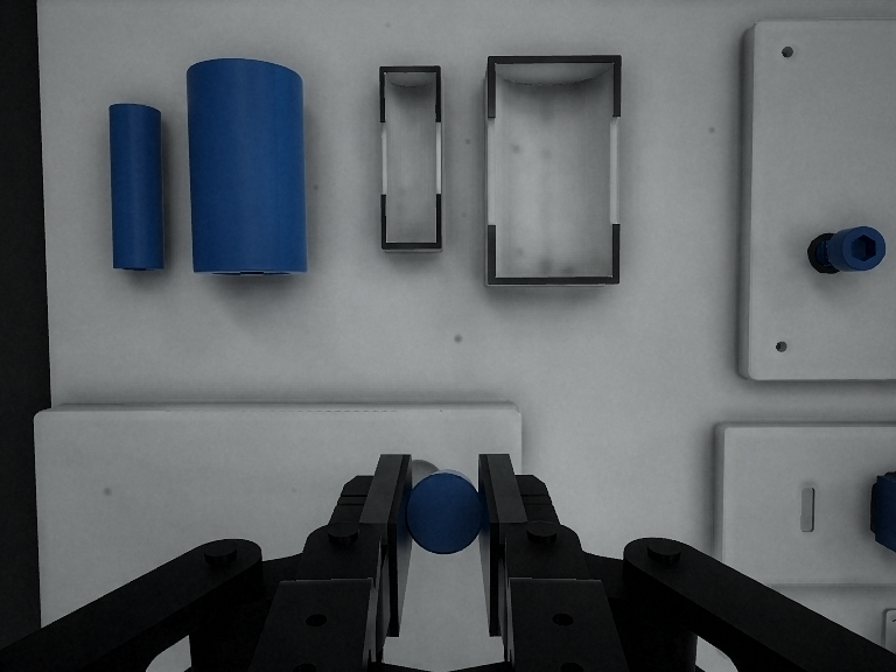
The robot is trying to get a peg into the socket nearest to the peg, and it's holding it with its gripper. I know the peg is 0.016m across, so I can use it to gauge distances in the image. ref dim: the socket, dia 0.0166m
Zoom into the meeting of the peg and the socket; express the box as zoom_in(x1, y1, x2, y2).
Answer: zoom_in(280, 392, 560, 672)
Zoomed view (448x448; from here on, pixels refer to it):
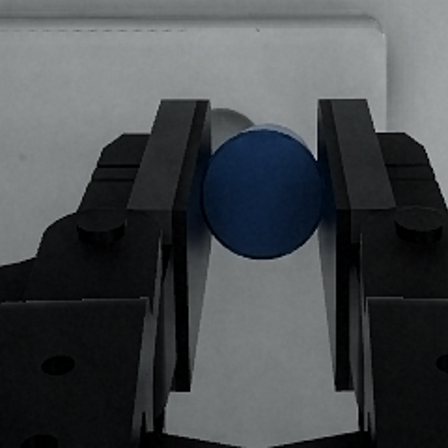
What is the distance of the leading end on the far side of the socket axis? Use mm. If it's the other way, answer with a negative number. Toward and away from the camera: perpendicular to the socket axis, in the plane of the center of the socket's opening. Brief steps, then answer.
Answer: Leading end at (268, 171), socket at (220, 152)
Gap along the axis ≈ 24.8 mm
Pushed straight in, it lands at (269, 134)
Its miss has a component of 23.0 px to the near side
Scale that way ≈ 5.12 px/mm
Offset = 23.0 / 5.12 = 4.5 mm
Final answer: -4.5
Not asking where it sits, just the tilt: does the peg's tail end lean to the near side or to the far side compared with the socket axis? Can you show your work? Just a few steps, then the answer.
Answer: If it were straight, the peg would be seen about 16° from end-on
It's seen about 3° from end-on
Its tail end leans 16 - 3 = 13° to the near side, so its leading end points to the far side
Final answer: near side
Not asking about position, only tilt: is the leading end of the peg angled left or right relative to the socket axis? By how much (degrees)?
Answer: right, 2°
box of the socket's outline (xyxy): [177, 109, 263, 194]
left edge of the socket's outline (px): (176, 147)
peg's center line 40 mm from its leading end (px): (263, 188)
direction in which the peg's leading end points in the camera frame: [0.01, 0.18, 0.98]
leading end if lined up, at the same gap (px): (213, 191)
